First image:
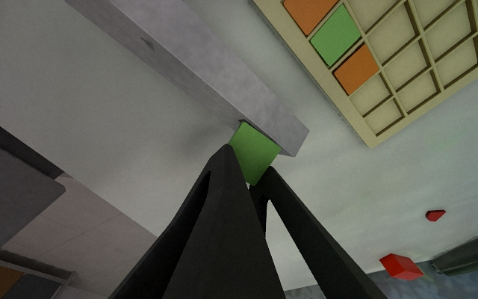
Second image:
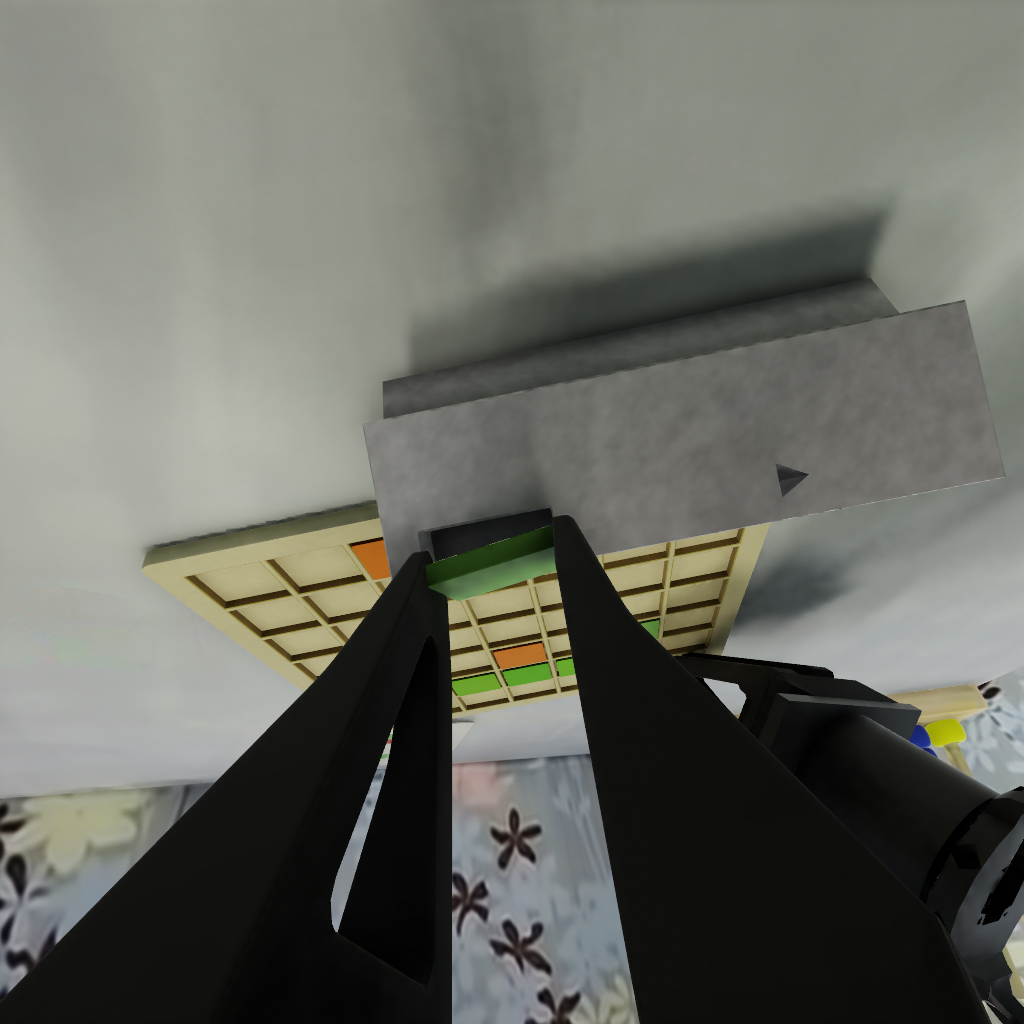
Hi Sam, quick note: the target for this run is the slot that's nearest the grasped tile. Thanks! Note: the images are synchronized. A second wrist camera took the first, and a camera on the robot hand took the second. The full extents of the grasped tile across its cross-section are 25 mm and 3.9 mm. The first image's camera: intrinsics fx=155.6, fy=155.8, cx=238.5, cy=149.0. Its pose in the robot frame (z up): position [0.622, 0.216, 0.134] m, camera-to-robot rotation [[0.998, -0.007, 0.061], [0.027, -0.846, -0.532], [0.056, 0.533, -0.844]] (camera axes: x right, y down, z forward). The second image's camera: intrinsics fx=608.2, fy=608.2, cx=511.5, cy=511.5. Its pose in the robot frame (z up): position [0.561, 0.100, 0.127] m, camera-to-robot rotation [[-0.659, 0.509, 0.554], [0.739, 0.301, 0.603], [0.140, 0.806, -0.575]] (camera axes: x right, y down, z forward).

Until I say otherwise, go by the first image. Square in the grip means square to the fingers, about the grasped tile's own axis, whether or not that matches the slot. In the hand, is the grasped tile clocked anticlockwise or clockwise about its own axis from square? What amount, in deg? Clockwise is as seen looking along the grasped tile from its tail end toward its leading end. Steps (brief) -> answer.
Across its leading end, its midline runs from x=242, y=120 to x=280, y=147
Square in the fingers, that would run from x=244, y=120 to x=278, y=146
So it's rolled about 9° anticlockwise
Answer: Anticlockwise, 9 degrees

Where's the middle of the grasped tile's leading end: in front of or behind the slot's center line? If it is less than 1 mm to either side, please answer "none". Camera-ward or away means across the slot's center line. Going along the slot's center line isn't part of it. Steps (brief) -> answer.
Leading end at x=262, y=134, slot at x=260, y=135
Gap along the axis ≈ 1.9 mm
Pushed straight in, it lands at x=264, y=131
Its miss has a component of 5.4 px toward the viewer
Scale that way ≈ 0.57 px/mm
Offset = 5.4 / 0.57 = 9.5 mm
Answer: In front

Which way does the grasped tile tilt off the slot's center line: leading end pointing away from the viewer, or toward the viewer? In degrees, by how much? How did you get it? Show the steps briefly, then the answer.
If it were straight, the grasped tile would be seen about 73° from end-on
It's seen about 85° from end-on
Its tail end leans 85 - 73 = 12° away from the viewer, so its leading end points toward the viewer
Answer: Toward, 12 degrees

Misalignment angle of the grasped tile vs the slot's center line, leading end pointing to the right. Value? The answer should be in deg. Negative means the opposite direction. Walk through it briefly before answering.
Leading end at x=262, y=134
10 mm back along its center line: x=251, y=151
If it were straight, that would be at x=252, y=151
The difference has a component of 1.1 px to the left
At about 1.99 px/mm, that's 1.1 / 1.99 = 0.6 mm
Its tail end leans asin(0.6 / 10) = 3° that way, so its leading end points to the right
Answer: 3

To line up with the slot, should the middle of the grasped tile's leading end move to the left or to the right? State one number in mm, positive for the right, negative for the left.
-1.0

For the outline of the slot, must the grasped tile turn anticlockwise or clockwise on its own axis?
Clockwise
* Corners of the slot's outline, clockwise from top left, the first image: x=237, y=120, x=244, y=118, x=281, y=149, x=272, y=148
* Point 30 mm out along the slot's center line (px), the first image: x=232, y=181
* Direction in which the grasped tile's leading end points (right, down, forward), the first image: [0.56, -0.82, -0.08]
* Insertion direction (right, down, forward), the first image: [0.52, -0.84, 0.14]
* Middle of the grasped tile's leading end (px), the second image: x=511, y=575
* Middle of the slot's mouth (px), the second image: x=487, y=537
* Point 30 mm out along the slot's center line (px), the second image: x=471, y=538
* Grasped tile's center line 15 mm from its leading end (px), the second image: x=499, y=564
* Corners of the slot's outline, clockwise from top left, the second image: x=417, y=531, x=551, y=504, x=559, y=543, x=424, y=569
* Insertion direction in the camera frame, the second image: [0.05, 0.03, 1.00]
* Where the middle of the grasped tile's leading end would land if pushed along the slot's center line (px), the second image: x=511, y=574

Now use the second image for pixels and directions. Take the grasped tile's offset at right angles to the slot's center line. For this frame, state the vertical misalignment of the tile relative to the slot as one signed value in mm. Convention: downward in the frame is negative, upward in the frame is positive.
-8.1 mm

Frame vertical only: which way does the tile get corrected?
Toward the top
